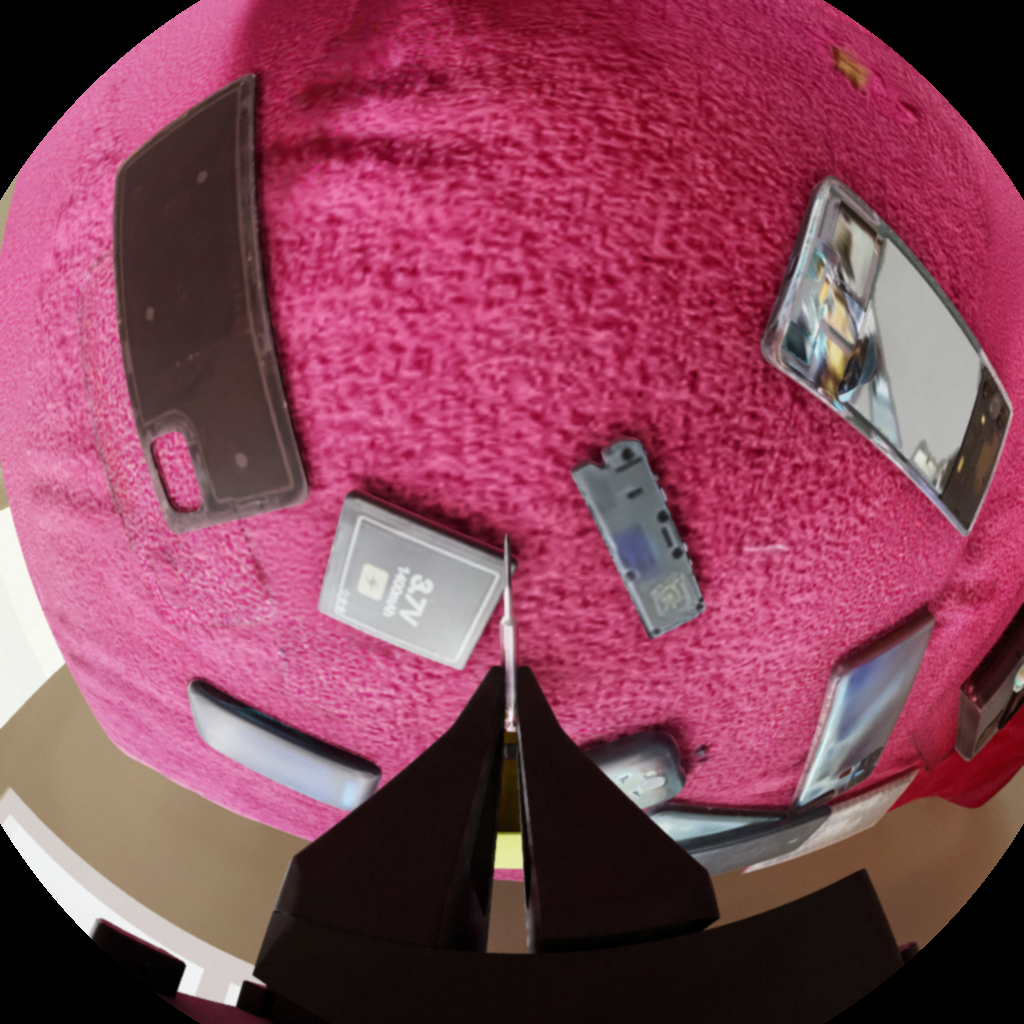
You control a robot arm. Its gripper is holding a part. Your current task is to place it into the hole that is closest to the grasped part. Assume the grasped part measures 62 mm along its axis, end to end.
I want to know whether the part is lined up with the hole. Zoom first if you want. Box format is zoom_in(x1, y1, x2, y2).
zoom_in(420, 640, 570, 790)
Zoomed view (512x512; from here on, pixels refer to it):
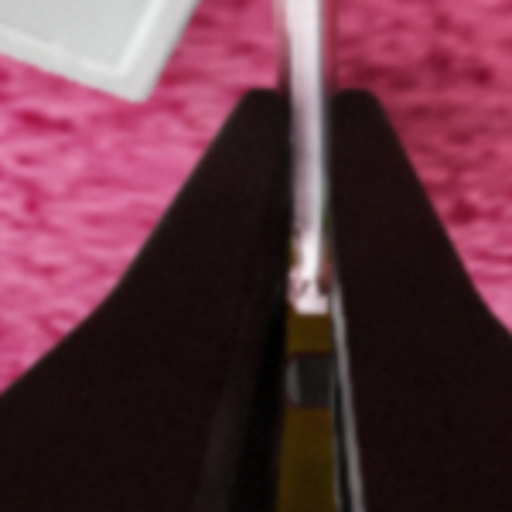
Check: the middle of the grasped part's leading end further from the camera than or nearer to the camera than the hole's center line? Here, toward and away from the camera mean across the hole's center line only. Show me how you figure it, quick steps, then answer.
Leading end at (313, 299), hole at (312, 379)
Gap along the axis ≈ 8.6 mm
Pushed straight in, it lands at (315, 357)
Its miss has a component of 22.2 px further from the camera
Scale that way ≈ 8.66 px/mm
Offset = 22.2 / 8.66 = 2.6 mm
So: further
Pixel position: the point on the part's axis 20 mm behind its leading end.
(308, 138)
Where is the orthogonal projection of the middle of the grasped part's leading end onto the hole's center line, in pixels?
(310, 322)
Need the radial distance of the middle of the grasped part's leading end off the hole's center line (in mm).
2.6
